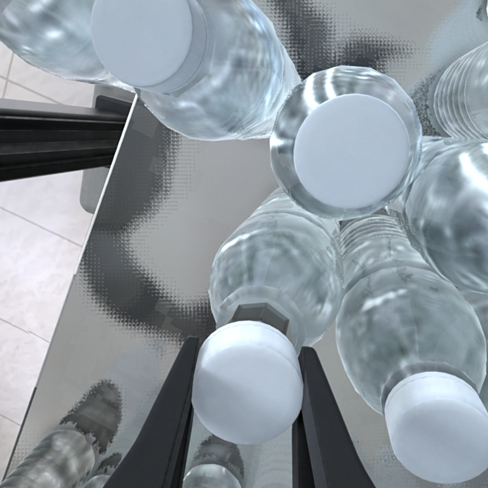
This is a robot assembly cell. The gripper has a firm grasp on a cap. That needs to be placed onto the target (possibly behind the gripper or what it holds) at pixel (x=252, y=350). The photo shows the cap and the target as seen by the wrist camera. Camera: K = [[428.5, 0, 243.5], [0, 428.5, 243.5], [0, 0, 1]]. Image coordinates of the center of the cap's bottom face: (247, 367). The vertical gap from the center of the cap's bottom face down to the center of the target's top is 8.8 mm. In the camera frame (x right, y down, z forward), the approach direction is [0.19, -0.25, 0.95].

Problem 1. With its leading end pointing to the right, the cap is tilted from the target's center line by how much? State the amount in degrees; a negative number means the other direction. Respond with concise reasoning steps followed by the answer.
Leading end at (247, 367)
10 mm back along its center line: (247, 387)
If it were straight, that would be at (240, 388)
The difference has a component of 6.5 px to the right
At about 3.95 px/mm, that's 6.5 / 3.95 = 1.6 mm
Its rear end leans asin(1.6 / 10) = 9° that way, so its leading end points to the left
So: -9
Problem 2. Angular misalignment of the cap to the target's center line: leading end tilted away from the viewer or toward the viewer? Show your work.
Leading end at (247, 367)
10 mm back along its center line: (247, 387)
If it were straight, that would be at (240, 388)
The difference has a component of 3.0 px toward the viewer
At about 3.38 px/mm, that's 3.0 / 3.38 = 0.9 mm
Its rear end leans asin(0.9 / 10) = 5° that way, so its leading end points away from the viewer
So: away
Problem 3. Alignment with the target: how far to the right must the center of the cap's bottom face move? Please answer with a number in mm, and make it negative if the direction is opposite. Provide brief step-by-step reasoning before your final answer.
Leading end at (247, 367), target at (252, 350)
Gap along the axis ≈ 8.8 mm
Pushed straight on, it lands at (252, 352)
Its miss has a component of 1.1 px to the right
Scale that way ≈ 3.39 px/mm
Offset = 1.1 / 3.39 = 0.3 mm
So: -0.3
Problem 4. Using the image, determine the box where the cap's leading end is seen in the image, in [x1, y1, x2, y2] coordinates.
[196, 320, 298, 413]
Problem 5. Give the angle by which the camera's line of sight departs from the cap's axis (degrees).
29
